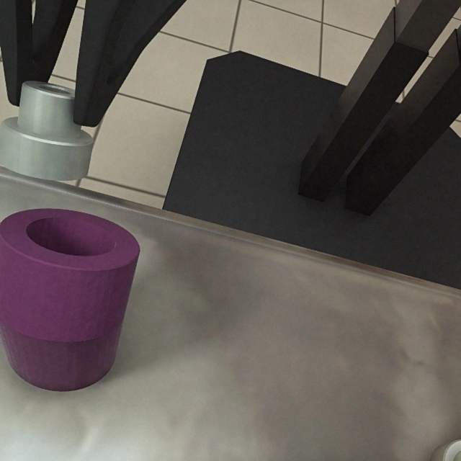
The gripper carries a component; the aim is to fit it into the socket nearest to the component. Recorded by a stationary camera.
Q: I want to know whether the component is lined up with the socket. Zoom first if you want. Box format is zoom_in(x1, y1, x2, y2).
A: zoom_in(0, 70, 260, 330)
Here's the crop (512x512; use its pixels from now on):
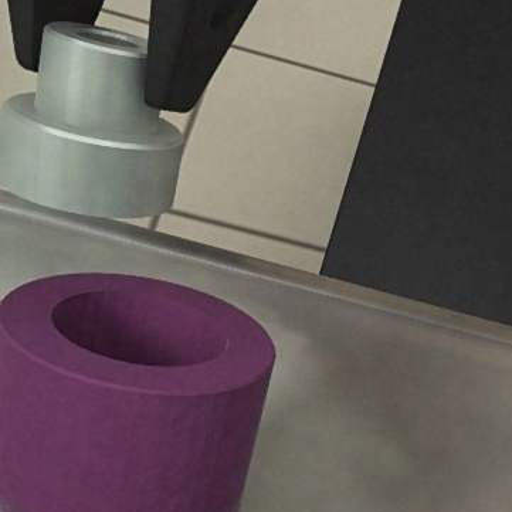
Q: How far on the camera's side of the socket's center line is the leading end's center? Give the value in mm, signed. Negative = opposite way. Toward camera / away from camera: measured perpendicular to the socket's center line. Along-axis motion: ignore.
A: 1
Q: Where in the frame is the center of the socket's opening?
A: (142, 326)
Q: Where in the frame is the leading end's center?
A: (86, 187)
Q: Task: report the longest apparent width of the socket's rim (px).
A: 180 px
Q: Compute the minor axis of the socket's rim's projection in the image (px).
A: 71 px
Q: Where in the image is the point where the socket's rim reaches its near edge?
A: (139, 364)
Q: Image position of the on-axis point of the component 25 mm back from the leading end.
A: (107, 43)
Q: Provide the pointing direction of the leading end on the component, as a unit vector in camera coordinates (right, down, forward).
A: [-0.26, 0.90, 0.34]
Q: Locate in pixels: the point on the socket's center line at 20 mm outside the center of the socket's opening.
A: (161, 226)
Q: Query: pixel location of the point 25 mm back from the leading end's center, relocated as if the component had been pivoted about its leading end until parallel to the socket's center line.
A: (109, 44)
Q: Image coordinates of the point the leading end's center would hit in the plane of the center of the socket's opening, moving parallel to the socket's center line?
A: (65, 316)
